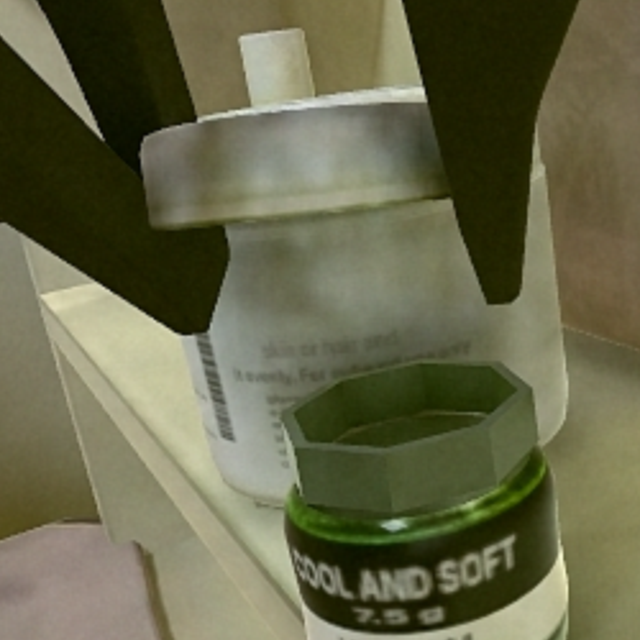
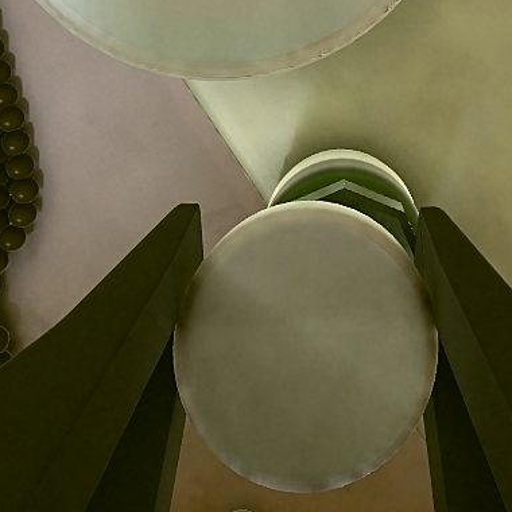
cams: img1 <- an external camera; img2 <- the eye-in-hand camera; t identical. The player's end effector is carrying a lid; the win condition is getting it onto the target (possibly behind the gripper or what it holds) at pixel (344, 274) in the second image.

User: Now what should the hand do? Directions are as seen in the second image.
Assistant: Swing the lid's back end 9.3° farther from the camera, pivoting on its leading end. Shift the lid 5 mm right. Then push it straight on.

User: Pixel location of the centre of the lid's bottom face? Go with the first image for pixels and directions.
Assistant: (320,212)

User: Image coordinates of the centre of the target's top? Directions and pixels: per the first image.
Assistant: (404,401)

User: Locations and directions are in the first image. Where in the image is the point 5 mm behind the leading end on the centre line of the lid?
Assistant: (313,163)

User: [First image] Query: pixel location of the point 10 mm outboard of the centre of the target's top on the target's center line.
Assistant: (390,312)

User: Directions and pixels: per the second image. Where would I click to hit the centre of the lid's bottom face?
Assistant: (307,328)

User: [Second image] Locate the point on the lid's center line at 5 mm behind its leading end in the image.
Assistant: (306,339)

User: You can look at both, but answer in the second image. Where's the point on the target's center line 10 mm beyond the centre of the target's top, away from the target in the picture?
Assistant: (346,298)

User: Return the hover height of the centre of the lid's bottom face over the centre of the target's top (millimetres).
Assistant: 21

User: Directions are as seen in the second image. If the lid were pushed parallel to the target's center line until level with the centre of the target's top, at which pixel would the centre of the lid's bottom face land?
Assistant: (310,272)

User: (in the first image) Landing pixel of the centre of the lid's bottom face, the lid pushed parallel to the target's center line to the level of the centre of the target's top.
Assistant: (354,404)
